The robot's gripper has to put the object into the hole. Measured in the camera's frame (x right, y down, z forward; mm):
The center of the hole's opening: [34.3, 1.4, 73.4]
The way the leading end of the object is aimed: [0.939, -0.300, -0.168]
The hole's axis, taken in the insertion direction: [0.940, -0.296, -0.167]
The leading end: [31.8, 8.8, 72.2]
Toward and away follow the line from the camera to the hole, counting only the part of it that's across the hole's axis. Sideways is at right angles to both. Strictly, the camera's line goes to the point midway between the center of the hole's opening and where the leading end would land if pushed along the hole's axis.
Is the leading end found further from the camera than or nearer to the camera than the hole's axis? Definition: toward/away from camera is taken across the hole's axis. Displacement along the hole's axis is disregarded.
nearer
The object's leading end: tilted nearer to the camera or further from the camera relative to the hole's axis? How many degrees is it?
0°
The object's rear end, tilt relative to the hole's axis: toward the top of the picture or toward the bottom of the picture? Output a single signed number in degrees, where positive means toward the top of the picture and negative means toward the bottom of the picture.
0
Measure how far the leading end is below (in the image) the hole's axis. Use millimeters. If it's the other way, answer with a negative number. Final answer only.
+6.5
